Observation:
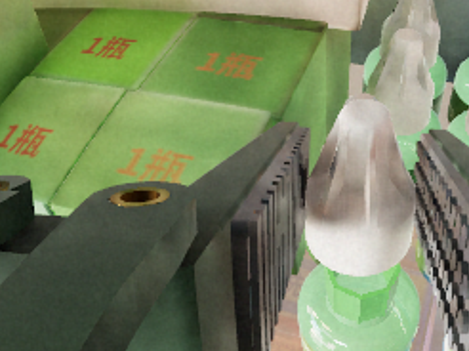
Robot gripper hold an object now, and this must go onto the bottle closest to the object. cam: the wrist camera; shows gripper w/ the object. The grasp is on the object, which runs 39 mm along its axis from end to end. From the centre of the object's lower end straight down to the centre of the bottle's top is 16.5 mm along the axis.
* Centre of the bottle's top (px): (363, 265)
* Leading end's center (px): (358, 232)
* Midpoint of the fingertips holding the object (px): (361, 175)
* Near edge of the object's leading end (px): (354, 276)
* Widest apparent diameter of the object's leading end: 105 px
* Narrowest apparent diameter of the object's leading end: 83 px
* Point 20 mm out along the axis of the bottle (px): (367, 224)
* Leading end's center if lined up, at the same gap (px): (366, 232)
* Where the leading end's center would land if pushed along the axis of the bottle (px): (356, 264)
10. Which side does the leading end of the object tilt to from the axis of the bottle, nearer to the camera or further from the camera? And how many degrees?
Nearer, 3.7°
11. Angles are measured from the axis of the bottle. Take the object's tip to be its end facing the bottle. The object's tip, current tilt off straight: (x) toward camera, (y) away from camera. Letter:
x
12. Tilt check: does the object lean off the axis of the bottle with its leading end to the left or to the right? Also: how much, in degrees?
Right, 0.7°
